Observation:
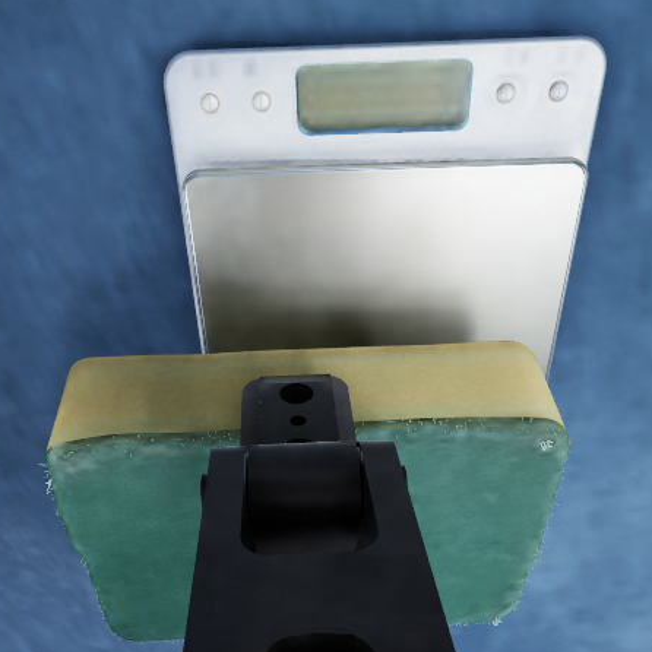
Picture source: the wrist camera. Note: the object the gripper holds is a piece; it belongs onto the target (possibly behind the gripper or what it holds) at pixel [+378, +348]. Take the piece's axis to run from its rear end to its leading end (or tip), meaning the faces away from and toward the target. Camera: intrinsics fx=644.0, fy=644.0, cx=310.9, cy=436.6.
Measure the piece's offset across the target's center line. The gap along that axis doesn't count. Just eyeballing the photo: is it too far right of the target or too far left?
It's too far left.
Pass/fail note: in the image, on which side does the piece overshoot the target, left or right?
Left
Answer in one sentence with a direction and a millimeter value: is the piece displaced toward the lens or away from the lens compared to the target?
It is displaced 17 mm away from the lens.
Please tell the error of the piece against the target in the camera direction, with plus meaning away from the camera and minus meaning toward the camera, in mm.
+17 mm
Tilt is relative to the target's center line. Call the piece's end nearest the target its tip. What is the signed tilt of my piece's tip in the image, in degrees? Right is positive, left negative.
-3°
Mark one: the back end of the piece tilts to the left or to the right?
right
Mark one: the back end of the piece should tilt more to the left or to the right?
left
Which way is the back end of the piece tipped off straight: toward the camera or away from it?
The back end is tipped away from the camera.
